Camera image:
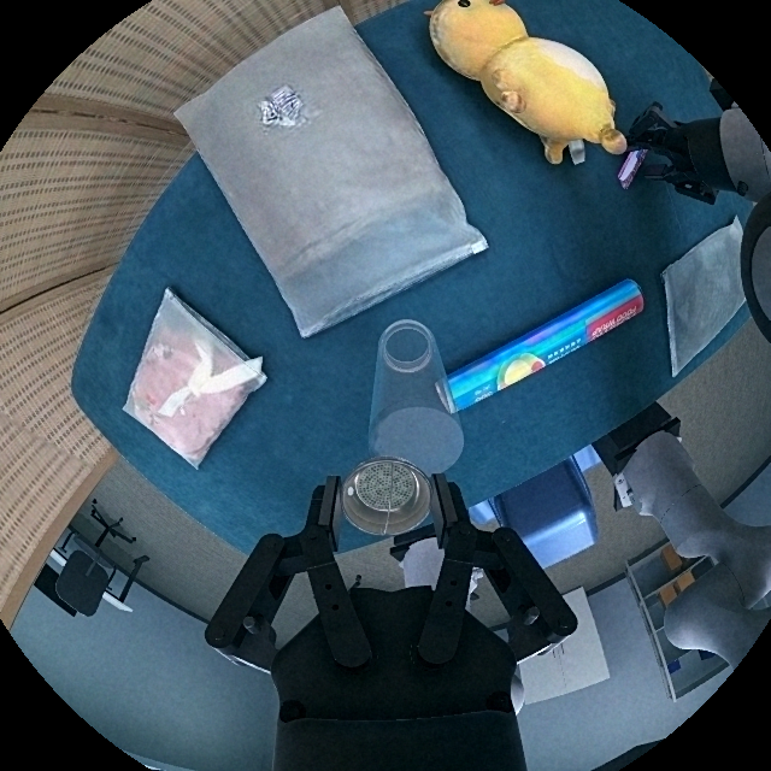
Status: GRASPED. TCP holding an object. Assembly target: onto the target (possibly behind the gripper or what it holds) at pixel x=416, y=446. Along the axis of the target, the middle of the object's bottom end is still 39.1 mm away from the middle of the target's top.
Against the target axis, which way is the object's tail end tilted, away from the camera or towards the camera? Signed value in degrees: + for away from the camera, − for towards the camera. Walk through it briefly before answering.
If it were straight, the object would be seen about 49° from end-on
It's seen about 32° from end-on
Its tail end leans 49 - 32 = 17° towards the camera, so its leading end points away from the camera
=> -17
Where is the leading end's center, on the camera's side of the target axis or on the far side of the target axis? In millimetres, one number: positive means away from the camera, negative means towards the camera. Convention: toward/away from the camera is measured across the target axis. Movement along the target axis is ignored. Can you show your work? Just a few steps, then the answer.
Leading end at (385, 486), target at (416, 446)
Gap along the axis ≈ 39.1 mm
Pushed straight on, it lands at (387, 443)
Its miss has a component of 4.3 px towards the camera
Scale that way ≈ 1.11 px/mm
Offset = 4.3 / 1.11 = 3.9 mm
=> -3.9
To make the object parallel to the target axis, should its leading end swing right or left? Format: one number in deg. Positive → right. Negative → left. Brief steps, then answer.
Leading end at (385, 486)
30 mm back along its center line: (387, 517)
If it were straight, that would be at (384, 529)
The difference has a component of 4.2 px right
At about 1.98 px/mm, that's 4.2 / 1.98 = 2.1 mm
Its tail end leans asin(2.1 / 30) = 4° that way, so its leading end points left
=> 4
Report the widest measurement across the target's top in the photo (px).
97 px
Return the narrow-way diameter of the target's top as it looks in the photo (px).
72 px
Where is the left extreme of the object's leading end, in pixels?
(352, 488)
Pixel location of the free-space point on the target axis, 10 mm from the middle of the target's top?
(417, 456)
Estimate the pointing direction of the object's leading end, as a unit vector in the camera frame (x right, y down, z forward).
[-0.03, -0.23, 0.97]
